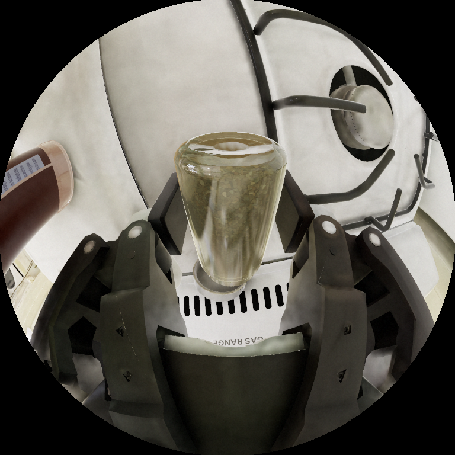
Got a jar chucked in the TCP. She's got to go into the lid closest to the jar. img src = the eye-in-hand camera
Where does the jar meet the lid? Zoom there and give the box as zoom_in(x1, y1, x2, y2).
zoom_in(40, 110, 320, 390)
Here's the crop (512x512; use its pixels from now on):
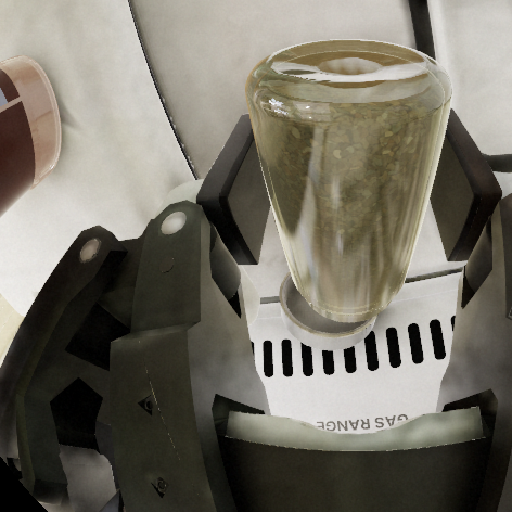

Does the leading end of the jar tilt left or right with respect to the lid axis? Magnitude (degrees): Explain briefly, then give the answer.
Leading end at (349,278)
50 mm back along its center line: (349,188)
If it were straight, that would be at (370,171)
The difference has a component of 17.6 px left
At about 3.35 px/mm, that's 17.6 / 3.35 = 5.3 mm
Its rear end leans asin(5.3 / 50) = 6° that way, so its leading end points right
Answer: 6 degrees right

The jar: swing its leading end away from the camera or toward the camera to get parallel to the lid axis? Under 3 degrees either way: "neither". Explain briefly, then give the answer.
If it were straight, the jar would be seen about 42° from end-on
It's seen about 30° from end-on
Its rear end leans 42 - 30 = 12° toward the camera, so its leading end points away from the camera
Answer: toward

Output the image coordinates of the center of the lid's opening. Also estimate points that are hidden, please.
(331,293)

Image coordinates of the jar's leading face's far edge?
(353,240)

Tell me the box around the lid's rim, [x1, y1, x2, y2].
[284, 260, 376, 332]

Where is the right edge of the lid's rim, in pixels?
(377,301)

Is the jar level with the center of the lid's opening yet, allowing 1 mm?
no

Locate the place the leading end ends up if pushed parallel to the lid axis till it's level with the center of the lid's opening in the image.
(345,294)

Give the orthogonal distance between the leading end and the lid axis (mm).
6.4

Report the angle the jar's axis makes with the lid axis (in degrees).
14
